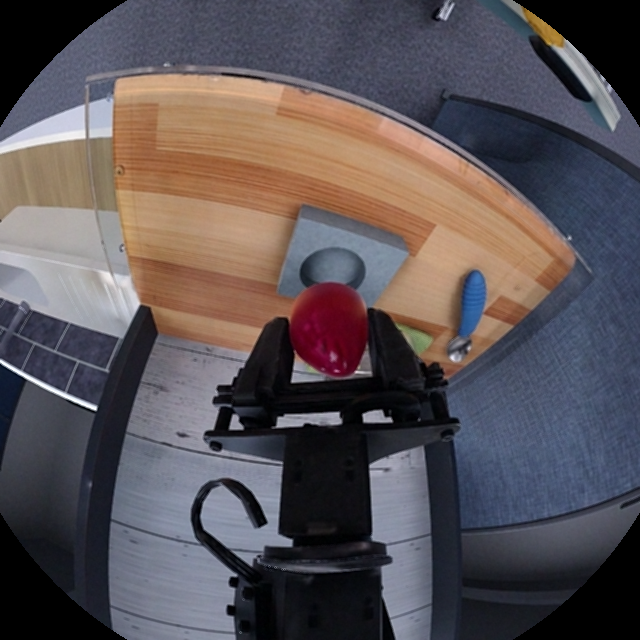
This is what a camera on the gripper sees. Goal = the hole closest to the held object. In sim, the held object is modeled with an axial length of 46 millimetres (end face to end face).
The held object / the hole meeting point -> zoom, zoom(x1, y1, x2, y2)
zoom(140, 140, 410, 410)
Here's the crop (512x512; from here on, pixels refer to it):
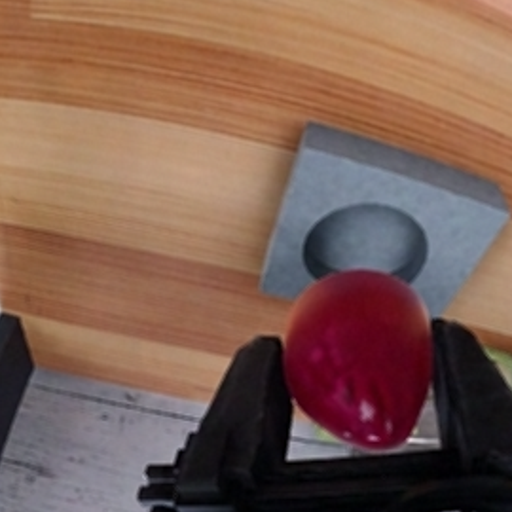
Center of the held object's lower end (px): (358, 331)
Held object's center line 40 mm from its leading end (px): (358, 427)
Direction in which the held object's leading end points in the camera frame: [0.03, -0.57, 0.82]
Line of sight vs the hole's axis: 41°
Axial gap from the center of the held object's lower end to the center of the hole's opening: 34 mm
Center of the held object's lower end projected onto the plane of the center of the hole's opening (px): (356, 255)
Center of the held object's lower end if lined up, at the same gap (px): (369, 330)

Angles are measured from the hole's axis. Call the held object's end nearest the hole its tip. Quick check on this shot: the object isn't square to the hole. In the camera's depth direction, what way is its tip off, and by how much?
Away from the camera, 16°

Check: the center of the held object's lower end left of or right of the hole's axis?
Left
